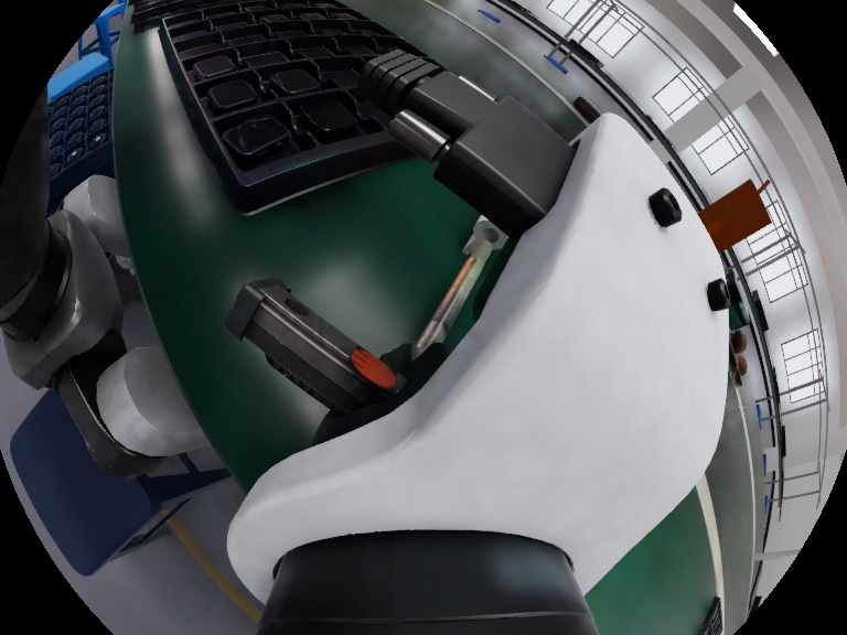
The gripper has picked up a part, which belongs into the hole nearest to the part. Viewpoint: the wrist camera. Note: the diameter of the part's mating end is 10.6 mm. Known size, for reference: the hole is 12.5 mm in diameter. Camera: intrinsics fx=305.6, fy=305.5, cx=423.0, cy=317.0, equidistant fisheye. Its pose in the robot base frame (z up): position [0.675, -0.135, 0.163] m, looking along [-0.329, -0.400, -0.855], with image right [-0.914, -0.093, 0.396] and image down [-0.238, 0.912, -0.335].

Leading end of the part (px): (485, 244)
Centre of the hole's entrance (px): (490, 235)
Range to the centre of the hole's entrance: 21.1 cm
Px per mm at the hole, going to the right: 1.5
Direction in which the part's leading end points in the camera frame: [0.48, -0.77, 0.43]
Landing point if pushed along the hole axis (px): (494, 228)
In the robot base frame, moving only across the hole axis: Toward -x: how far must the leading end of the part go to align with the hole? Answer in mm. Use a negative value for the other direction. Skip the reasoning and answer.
+1.0
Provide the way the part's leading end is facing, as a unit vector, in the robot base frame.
[-0.39, -0.92, 0.08]
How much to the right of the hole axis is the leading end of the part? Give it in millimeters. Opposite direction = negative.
+0.6
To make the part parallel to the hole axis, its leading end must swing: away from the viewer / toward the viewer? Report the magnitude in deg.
5° away
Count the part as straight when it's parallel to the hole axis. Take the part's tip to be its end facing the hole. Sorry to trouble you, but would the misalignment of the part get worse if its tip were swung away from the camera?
No
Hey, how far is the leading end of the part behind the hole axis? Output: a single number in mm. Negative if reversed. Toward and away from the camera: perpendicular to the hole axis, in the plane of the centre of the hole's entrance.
-7.1
